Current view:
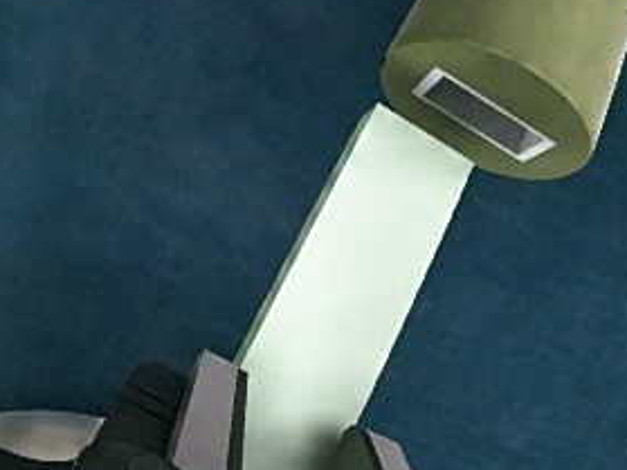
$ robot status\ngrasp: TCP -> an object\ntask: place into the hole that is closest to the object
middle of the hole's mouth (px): (482, 117)
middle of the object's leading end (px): (416, 140)
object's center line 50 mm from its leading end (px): (279, 420)
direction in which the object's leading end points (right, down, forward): [0.41, -0.81, 0.42]
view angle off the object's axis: 65 deg
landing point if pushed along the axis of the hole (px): (437, 98)
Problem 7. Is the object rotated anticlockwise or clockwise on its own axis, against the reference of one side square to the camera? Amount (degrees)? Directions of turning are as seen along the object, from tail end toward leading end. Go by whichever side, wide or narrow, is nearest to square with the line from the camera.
clockwise, 14 deg
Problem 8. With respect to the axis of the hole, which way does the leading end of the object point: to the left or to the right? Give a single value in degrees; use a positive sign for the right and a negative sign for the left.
-1
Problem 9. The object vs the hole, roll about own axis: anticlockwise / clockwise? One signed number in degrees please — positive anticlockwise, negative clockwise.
-3
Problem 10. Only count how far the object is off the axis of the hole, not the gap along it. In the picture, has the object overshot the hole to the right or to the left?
It has overshot to the left.
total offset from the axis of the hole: 8.4 mm
